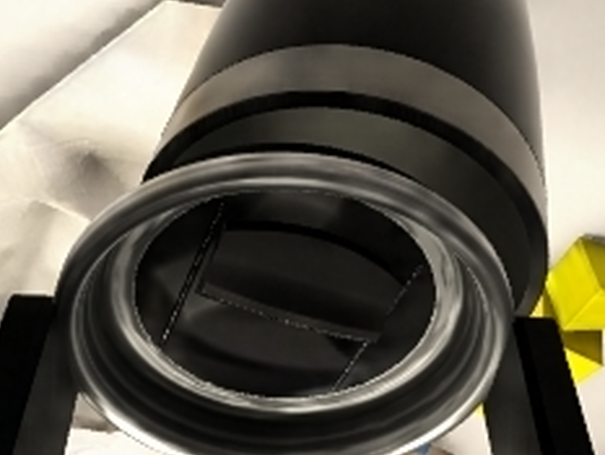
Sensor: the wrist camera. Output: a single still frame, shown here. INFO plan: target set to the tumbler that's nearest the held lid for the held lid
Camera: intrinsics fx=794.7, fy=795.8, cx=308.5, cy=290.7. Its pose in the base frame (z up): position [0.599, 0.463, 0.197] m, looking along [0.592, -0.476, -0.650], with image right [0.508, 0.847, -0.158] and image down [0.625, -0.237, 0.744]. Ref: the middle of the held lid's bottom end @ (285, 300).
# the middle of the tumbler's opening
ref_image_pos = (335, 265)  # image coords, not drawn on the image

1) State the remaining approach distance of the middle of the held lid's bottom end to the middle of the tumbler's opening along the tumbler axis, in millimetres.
9.3 mm
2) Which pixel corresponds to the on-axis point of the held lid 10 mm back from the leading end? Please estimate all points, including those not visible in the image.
(284, 345)
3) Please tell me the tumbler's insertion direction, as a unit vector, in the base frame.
[0.00, 0.00, -1.00]
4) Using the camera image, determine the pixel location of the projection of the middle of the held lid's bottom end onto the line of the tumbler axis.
(327, 306)
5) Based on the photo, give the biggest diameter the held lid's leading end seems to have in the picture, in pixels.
393
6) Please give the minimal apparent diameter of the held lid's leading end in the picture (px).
278
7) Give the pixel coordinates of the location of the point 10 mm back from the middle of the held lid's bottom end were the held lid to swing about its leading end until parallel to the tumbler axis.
(274, 347)
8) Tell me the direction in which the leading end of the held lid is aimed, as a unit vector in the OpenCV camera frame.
[0.00, -0.71, 0.71]
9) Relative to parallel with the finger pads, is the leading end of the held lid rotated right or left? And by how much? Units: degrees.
0.1 degrees left
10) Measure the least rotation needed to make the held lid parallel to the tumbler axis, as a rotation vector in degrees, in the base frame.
[10, -1, 0]
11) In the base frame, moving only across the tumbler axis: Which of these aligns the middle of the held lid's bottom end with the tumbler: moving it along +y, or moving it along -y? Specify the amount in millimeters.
5.7 mm +y
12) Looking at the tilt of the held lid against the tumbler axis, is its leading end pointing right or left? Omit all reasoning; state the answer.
Left
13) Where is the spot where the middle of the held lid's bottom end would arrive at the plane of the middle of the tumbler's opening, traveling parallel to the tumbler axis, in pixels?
(295, 259)
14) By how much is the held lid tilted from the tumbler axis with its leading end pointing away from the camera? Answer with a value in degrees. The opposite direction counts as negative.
5.1
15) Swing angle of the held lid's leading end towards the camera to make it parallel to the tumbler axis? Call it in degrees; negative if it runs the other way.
5.1
